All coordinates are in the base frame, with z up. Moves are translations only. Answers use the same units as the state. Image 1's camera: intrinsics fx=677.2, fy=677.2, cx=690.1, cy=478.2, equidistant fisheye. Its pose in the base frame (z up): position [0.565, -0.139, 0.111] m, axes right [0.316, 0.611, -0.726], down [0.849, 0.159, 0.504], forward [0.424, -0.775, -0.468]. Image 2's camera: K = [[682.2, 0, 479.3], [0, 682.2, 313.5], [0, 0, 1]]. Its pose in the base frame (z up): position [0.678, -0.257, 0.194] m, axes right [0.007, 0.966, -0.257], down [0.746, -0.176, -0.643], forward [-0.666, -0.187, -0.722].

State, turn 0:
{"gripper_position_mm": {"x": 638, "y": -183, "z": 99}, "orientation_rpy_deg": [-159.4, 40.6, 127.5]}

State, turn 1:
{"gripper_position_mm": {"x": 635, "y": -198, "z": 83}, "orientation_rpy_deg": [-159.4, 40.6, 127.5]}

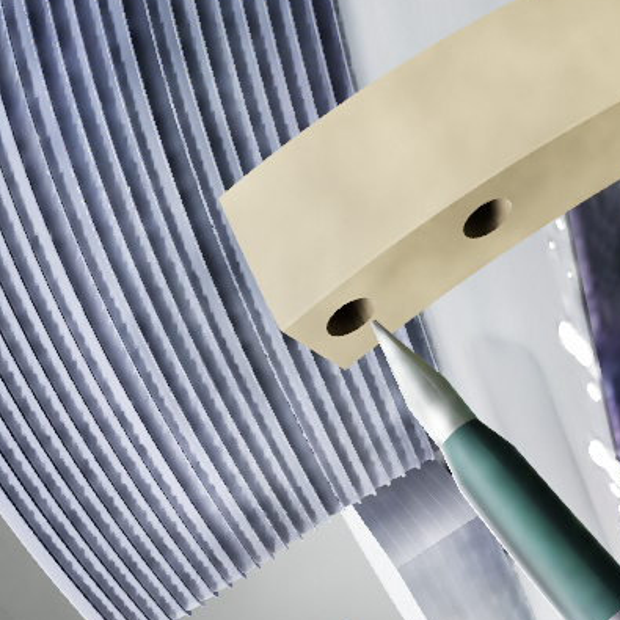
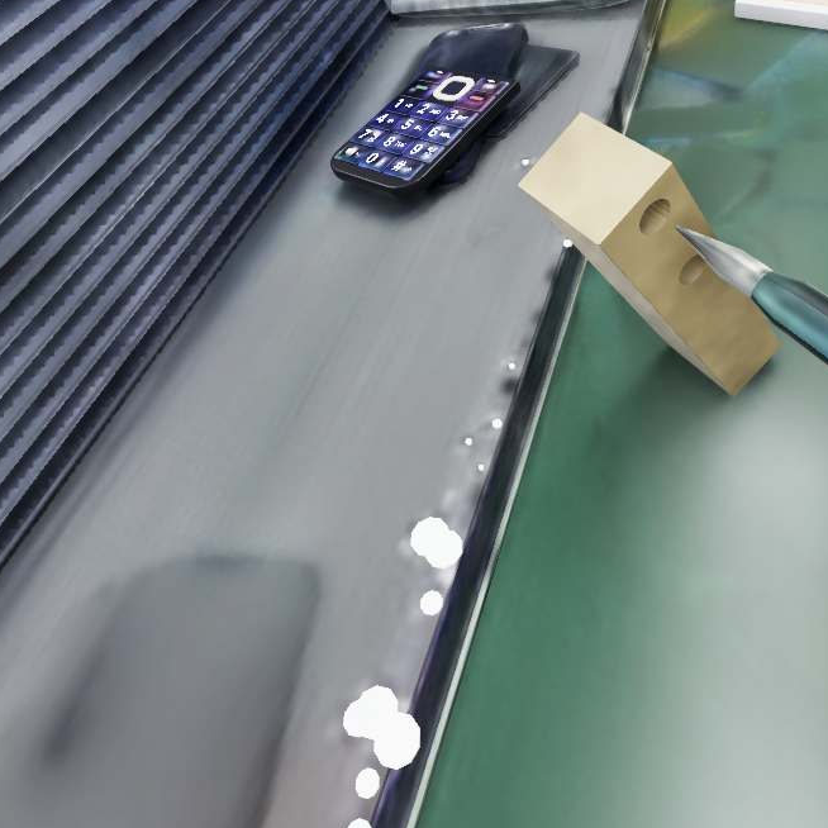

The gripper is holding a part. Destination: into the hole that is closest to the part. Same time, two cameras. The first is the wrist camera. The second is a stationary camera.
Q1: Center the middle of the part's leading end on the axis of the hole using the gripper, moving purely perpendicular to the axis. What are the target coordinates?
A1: {"x": 636, "y": -200, "z": 85}

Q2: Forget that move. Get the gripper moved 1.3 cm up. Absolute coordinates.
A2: {"x": 635, "y": -198, "z": 96}

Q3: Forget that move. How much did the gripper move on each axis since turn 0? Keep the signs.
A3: {"x": -3, "y": -15, "z": -16}

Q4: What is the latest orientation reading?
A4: [-159.4, 40.6, 127.5]
